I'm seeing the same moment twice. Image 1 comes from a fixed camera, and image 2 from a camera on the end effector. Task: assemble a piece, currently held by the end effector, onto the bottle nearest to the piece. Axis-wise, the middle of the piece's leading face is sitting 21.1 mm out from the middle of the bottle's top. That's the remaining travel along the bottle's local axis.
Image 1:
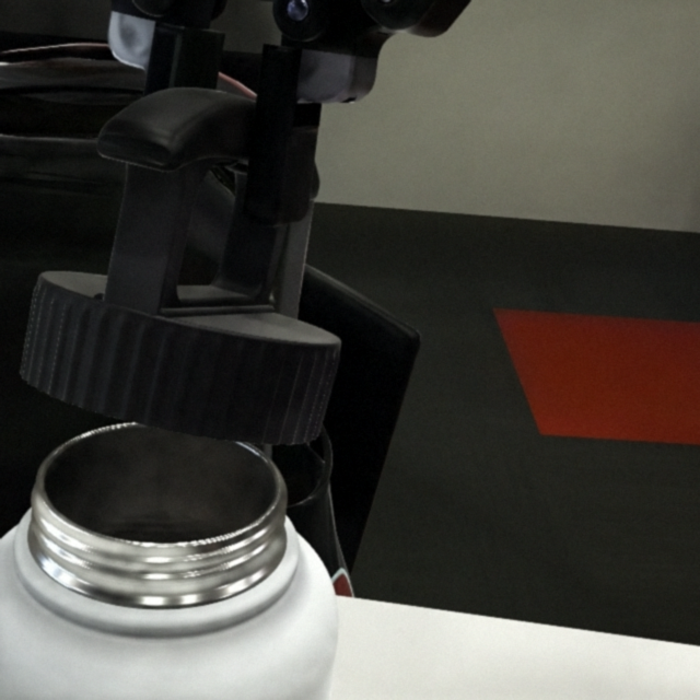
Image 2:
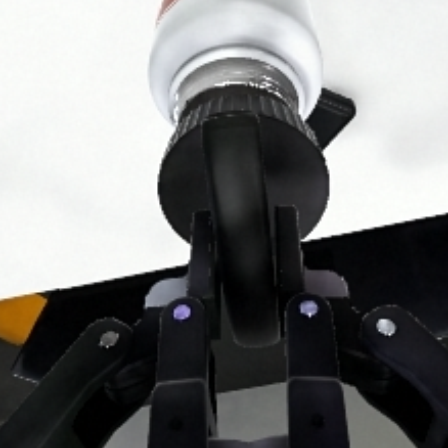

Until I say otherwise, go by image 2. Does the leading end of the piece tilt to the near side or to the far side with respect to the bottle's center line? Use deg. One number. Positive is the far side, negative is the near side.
+19.6

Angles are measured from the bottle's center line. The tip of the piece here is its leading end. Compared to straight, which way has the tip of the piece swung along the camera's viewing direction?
Away from the camera

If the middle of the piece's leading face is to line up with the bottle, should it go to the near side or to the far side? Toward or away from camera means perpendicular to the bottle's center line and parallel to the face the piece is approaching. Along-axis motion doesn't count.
near side

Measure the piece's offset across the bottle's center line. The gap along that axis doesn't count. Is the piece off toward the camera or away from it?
away

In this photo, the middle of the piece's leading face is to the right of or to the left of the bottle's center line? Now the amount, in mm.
2 mm right

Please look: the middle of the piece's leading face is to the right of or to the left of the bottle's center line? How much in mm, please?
2 mm right

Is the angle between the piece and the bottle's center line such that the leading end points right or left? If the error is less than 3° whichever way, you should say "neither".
neither

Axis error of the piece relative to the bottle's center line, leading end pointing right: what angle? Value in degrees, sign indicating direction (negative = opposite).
+0.1
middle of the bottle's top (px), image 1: (161, 477)
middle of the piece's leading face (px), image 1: (171, 402)
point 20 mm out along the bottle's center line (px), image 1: (165, 401)
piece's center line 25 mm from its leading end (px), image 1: (195, 294)
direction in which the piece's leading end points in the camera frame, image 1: [-0.23, 0.97, 0.11]
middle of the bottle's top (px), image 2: (236, 131)
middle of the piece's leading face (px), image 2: (242, 166)
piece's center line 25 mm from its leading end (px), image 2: (243, 197)
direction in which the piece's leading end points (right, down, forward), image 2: [0.00, -0.48, 0.88]
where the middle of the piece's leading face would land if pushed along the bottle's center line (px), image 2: (241, 132)
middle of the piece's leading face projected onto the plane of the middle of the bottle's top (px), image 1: (167, 482)

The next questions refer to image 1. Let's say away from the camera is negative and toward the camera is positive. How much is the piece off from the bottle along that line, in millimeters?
+2 mm
